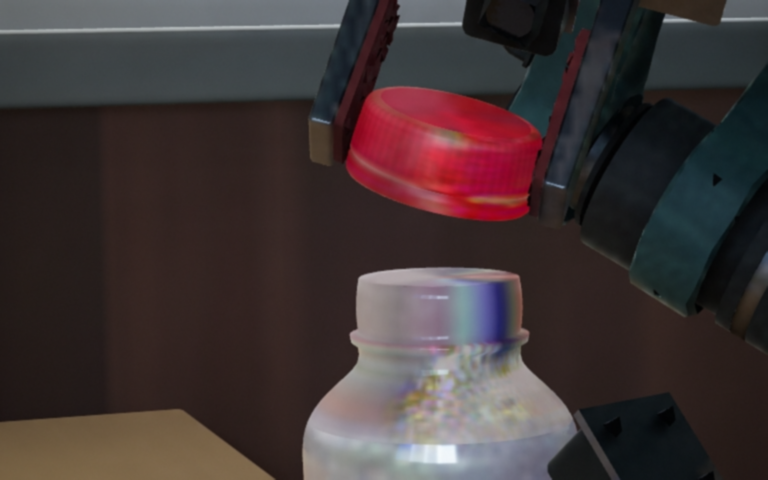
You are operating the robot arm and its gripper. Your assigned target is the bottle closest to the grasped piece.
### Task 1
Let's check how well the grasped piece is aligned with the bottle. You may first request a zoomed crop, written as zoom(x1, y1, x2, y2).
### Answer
zoom(300, 90, 570, 360)
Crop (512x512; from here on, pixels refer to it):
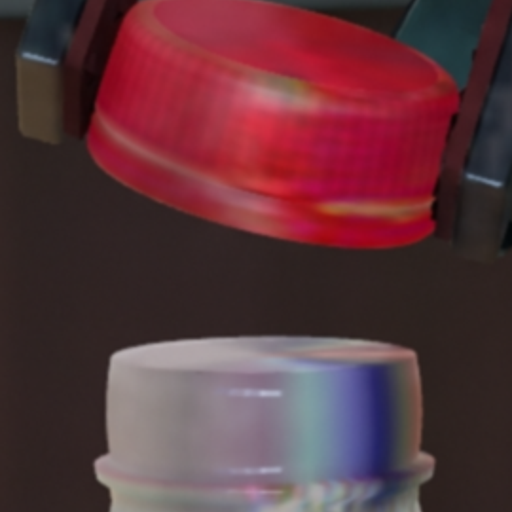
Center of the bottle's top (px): (263, 355)
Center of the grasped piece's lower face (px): (260, 184)
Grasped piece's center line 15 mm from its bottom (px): (291, 61)
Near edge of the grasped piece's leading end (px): (252, 233)
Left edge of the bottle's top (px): (108, 356)
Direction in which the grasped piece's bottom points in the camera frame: [-0.22, 0.93, 0.29]
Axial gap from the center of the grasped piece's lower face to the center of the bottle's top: 20.3 mm
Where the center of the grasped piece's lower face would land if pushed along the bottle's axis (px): (262, 360)
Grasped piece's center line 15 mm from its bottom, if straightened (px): (259, 54)
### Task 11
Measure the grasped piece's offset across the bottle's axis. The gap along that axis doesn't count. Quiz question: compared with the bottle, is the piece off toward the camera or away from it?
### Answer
Toward it
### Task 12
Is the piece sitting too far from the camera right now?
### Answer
No
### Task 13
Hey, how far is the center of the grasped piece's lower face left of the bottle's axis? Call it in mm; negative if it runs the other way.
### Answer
+0.1
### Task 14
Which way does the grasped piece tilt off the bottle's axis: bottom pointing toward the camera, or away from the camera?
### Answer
Away
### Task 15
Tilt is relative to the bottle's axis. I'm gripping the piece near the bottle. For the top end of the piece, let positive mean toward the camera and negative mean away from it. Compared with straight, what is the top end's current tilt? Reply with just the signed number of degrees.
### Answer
11
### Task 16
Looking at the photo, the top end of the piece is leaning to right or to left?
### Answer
right
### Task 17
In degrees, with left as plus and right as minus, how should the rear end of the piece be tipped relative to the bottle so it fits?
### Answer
+14°
